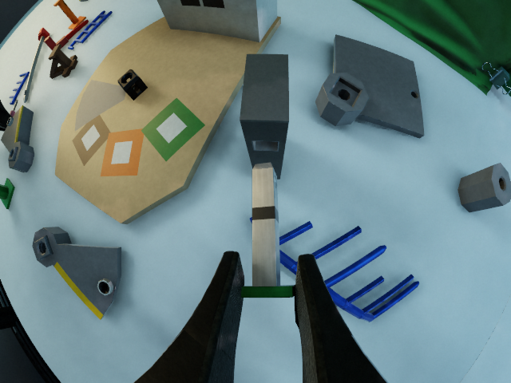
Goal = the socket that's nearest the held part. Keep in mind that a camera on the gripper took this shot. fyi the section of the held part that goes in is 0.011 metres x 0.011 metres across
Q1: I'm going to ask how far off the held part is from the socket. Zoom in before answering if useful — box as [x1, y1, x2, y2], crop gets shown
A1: [190, 110, 340, 260]
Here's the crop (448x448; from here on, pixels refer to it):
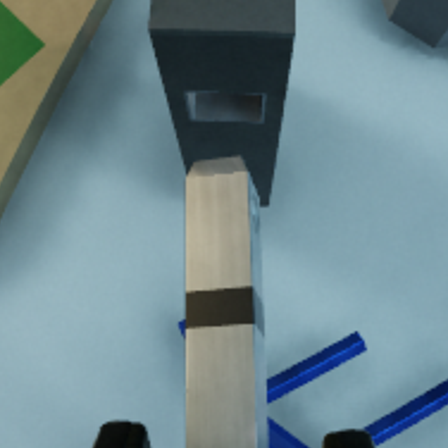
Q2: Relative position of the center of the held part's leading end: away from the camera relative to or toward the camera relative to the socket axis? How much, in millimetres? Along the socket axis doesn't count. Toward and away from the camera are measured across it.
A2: 2 mm away
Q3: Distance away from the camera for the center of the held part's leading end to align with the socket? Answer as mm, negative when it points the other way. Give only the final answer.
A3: -2
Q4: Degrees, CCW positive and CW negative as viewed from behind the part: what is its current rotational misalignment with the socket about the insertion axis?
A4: 10.7°
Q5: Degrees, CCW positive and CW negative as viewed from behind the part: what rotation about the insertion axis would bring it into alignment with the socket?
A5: -10.7°
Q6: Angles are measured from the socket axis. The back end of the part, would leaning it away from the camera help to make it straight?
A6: Yes
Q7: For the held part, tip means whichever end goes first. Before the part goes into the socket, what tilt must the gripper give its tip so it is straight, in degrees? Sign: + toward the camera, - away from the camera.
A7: +10.7°
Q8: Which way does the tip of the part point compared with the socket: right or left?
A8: Left
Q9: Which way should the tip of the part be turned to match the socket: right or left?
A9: Right
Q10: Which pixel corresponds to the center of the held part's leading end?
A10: (222,168)
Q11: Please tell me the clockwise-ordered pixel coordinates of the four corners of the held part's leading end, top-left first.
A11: (190,159), (243,153), (252,177), (203,183)
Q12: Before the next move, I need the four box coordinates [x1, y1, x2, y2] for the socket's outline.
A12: [187, 92, 262, 122]
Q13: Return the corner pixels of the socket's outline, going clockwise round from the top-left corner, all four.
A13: (187,92), (262,94), (260,122), (192,119)
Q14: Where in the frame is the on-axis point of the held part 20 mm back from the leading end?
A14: (225,275)
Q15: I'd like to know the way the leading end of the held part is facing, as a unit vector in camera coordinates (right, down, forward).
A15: [-0.01, -0.93, 0.37]
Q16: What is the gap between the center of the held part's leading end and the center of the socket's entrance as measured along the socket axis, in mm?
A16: 11
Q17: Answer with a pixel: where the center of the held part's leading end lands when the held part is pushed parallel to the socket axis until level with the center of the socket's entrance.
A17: (225,112)
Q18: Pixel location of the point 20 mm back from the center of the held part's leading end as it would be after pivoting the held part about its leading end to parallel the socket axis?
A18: (216,281)
